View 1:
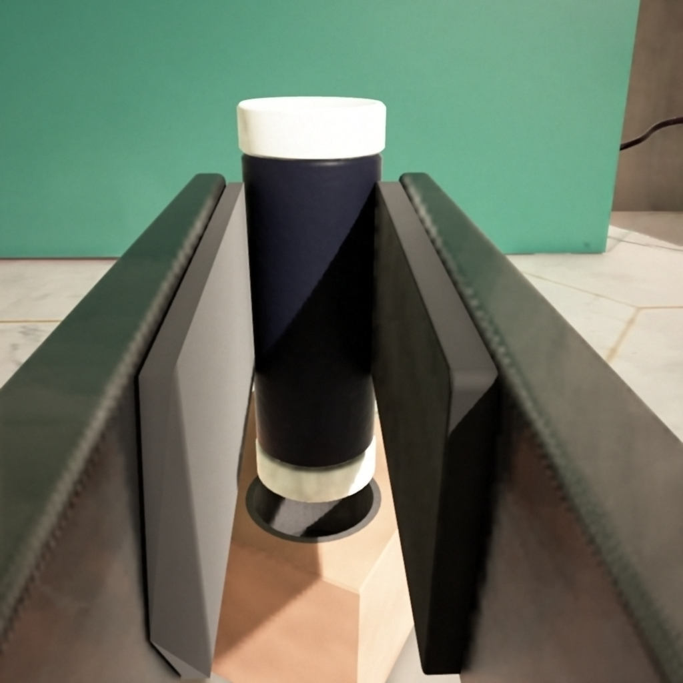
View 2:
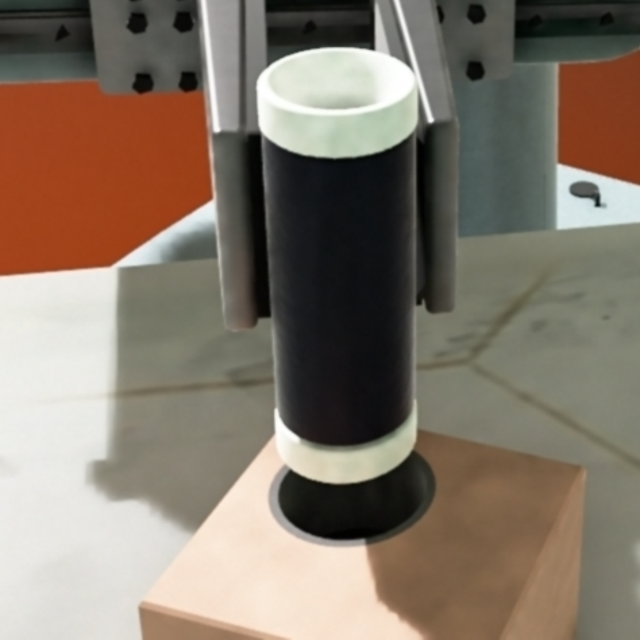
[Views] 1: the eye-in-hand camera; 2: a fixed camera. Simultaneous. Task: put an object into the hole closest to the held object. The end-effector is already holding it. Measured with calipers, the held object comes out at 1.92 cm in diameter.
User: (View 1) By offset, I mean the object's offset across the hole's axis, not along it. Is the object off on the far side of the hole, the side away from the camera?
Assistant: No
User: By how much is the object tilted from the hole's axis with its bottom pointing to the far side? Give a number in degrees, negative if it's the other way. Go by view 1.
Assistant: -1
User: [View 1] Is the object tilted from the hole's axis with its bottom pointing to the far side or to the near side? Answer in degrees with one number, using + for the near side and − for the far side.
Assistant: +1
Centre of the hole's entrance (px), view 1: [313, 495]
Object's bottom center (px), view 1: [316, 467]
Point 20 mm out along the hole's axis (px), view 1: [312, 395]
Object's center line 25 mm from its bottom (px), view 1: [314, 328]
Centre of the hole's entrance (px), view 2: [352, 489]
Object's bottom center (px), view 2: [347, 438]
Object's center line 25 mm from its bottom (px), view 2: [343, 293]
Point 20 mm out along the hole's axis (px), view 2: [349, 375]
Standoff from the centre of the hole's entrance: 7 mm
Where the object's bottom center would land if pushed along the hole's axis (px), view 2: [348, 479]
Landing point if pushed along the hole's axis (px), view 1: [316, 503]
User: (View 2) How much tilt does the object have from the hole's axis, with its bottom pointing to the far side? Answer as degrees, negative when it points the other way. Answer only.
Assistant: +1
